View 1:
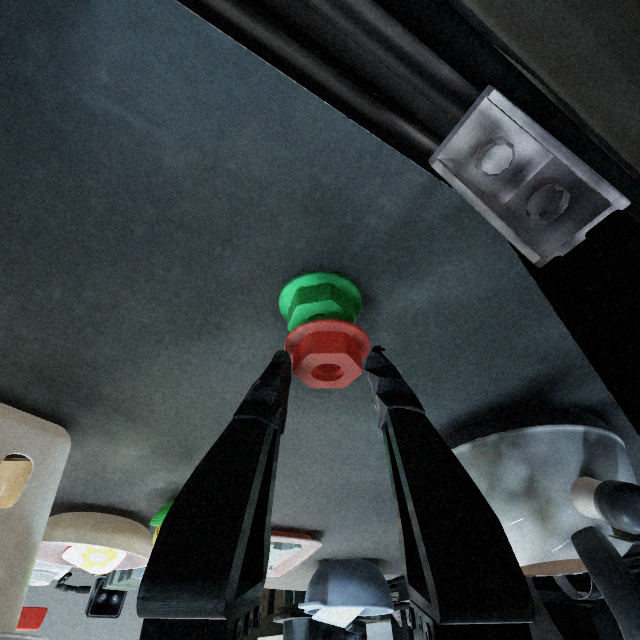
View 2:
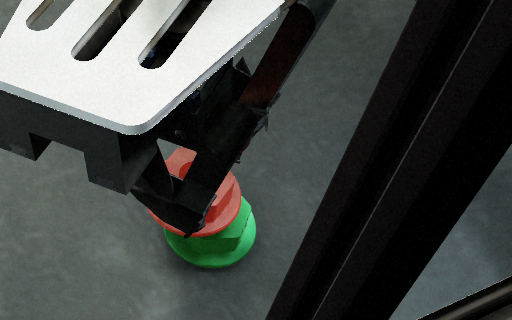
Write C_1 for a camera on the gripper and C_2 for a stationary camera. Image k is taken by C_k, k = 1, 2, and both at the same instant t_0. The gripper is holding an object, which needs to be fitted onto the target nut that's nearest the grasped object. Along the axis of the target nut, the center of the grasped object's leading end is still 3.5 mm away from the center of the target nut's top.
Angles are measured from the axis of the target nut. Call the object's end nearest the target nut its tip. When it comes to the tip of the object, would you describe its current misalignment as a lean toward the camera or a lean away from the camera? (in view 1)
Toward
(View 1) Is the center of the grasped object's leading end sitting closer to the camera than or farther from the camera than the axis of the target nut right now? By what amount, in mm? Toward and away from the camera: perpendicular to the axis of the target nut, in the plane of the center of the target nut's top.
9 mm farther
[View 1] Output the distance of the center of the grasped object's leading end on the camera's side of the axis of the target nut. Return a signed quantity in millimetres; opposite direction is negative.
-9
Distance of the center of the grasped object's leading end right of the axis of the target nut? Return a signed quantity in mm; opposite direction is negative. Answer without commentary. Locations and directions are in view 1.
2
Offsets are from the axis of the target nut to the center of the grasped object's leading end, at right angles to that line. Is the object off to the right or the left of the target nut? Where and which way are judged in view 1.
It's off to the right.
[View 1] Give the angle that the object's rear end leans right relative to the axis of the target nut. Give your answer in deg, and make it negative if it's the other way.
0
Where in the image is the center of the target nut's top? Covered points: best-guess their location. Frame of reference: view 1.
[320, 324]
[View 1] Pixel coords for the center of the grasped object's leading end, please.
[327, 345]
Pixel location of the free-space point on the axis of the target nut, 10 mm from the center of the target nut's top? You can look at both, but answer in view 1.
[321, 344]
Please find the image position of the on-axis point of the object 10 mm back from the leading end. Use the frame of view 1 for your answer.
[327, 366]
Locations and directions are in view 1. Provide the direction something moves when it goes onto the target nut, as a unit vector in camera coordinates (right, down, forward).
[-0.01, -0.71, 0.70]
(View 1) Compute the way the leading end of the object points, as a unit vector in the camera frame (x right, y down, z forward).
[-0.01, -0.75, 0.66]
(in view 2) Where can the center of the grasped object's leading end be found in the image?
[192, 196]
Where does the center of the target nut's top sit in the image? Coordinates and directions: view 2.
[215, 209]
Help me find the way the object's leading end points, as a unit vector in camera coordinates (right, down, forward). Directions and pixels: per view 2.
[-0.16, 0.59, 0.79]
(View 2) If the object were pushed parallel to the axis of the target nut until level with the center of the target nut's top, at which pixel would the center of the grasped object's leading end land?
[191, 201]
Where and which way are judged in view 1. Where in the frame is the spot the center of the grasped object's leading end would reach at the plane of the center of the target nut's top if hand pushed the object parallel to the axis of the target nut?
[326, 339]
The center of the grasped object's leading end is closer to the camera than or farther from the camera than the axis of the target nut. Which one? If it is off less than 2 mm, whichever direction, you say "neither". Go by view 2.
neither
